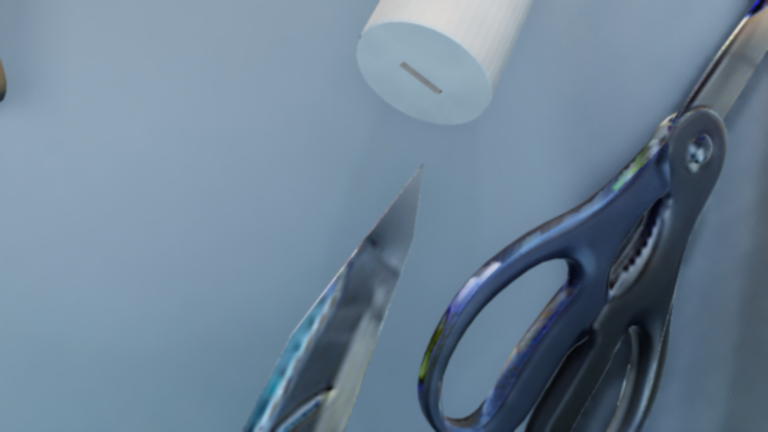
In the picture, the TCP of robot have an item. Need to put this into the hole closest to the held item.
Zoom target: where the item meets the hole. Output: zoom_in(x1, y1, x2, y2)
zoom_in(290, 0, 640, 350)
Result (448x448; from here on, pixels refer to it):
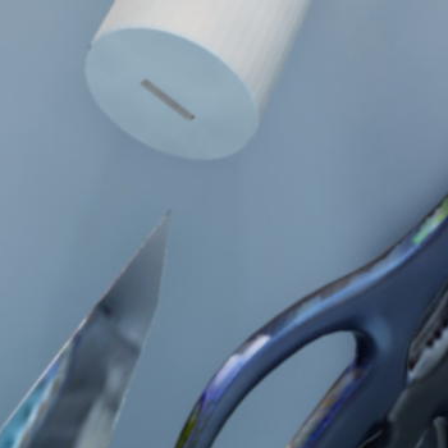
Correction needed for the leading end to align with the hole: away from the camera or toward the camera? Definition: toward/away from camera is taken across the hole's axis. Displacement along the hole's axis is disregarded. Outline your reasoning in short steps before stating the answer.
Leading end at (170, 209), hole at (167, 100)
Gap along the axis ≈ 16.1 mm
Pushed straight in, it lands at (203, 137)
Its miss has a component of 17.8 px away from the camera
Scale that way ≈ 3.34 px/mm
Offset = 17.8 / 3.34 = 5.3 mm
So: Toward
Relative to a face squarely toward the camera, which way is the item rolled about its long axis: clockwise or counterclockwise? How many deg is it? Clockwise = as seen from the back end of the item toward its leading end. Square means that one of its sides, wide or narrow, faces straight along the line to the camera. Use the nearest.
Clockwise, 12 degrees
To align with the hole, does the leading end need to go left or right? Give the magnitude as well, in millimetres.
Left, 8.6 mm
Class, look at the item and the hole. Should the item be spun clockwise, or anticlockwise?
clockwise
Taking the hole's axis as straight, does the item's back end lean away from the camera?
Yes
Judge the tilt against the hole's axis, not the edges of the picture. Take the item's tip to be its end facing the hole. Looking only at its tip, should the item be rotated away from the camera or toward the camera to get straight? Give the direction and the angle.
Away from the camera, 4°
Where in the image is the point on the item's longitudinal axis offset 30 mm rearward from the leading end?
(100, 366)
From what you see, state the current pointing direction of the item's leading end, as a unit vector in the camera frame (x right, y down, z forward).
[0.40, -0.87, 0.28]
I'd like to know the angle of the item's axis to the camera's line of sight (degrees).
67 degrees
